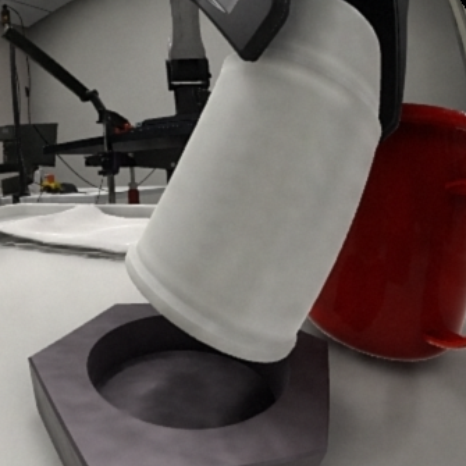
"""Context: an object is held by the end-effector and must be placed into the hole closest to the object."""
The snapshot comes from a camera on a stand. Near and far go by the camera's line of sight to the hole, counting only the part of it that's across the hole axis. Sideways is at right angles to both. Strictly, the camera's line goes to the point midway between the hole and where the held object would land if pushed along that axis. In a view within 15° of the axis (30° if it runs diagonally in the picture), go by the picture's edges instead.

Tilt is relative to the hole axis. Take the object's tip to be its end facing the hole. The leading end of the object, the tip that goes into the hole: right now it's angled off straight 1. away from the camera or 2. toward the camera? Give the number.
1

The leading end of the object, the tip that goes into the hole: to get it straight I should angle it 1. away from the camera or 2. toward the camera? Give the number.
2

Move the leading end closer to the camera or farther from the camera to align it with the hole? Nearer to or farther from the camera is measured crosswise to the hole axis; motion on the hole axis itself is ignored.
closer

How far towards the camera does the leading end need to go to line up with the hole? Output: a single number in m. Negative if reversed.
0.0034

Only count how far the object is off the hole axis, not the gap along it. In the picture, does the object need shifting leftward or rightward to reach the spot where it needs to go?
It needs shifting leftward.

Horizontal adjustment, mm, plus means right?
-4.3 mm
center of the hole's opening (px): [189, 356]
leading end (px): [212, 295]
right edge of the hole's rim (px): [288, 360]
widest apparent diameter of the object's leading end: 190 px
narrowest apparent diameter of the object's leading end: 73 px
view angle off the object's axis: 70°
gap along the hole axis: 0.0149 m
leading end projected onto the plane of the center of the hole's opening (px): [207, 350]
